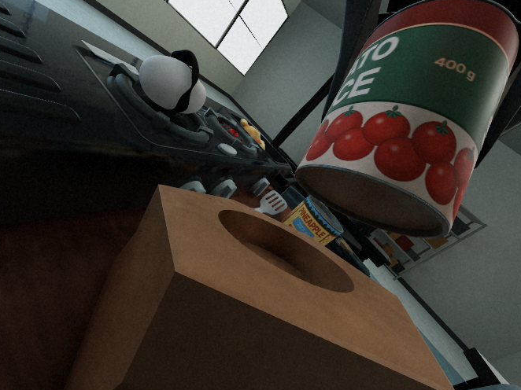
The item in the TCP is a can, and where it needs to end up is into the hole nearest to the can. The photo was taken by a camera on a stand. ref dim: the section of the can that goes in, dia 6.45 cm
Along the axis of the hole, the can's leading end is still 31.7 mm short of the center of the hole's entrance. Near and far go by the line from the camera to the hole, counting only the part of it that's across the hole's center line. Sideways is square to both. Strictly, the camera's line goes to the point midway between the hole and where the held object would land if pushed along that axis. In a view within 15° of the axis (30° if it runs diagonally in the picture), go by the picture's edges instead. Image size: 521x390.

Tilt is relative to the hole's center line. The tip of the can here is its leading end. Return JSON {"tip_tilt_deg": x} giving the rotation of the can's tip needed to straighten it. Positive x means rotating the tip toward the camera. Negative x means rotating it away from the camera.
{"tip_tilt_deg": -11.4}
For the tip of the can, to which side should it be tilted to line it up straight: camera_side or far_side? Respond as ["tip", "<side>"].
["tip", "far_side"]
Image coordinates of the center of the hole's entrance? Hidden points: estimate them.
(283, 242)
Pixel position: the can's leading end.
(357, 204)
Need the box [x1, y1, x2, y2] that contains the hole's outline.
[218, 209, 354, 292]
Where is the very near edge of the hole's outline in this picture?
(262, 258)
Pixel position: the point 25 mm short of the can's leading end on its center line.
(378, 159)
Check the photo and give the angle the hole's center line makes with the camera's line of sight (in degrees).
77.1
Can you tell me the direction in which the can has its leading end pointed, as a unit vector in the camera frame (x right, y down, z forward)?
[-0.49, 0.86, -0.15]
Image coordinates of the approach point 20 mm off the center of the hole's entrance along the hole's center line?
(302, 205)
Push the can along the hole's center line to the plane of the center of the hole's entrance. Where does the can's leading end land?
(326, 264)
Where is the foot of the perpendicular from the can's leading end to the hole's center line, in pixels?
(313, 182)
